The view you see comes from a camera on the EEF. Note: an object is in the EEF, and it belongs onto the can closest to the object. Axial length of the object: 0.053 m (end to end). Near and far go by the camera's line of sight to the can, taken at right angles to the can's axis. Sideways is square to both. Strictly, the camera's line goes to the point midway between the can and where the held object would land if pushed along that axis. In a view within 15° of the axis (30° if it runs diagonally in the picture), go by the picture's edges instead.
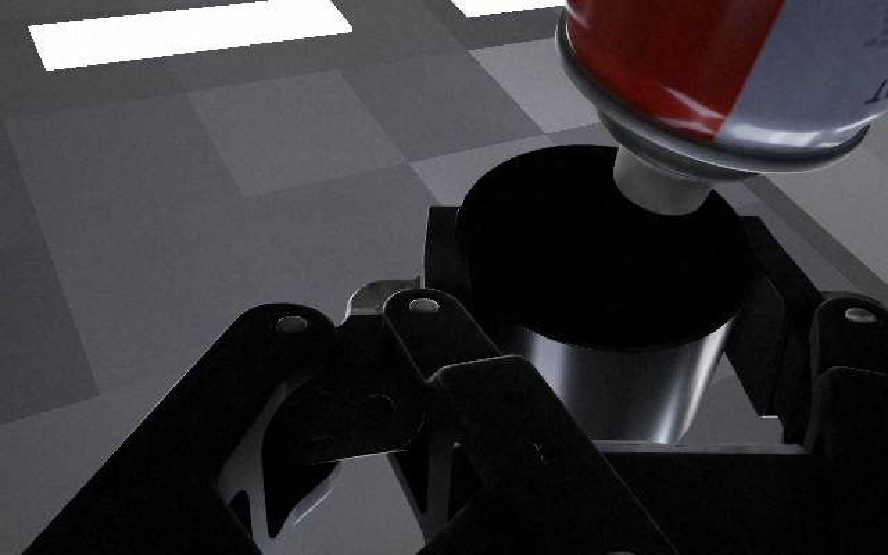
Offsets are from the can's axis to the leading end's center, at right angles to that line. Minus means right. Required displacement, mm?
-5.3 mm
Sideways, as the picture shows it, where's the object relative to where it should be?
Too far left
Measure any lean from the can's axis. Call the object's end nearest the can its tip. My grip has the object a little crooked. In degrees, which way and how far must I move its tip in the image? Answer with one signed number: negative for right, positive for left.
-7°
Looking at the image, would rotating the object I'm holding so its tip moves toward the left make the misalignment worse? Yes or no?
Yes
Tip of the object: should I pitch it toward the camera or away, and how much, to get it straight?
Away, 4°
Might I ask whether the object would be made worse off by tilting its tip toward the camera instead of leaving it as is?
Yes
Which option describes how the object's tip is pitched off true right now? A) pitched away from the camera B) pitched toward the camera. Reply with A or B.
B
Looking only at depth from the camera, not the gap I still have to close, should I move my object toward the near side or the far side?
Toward the far side.
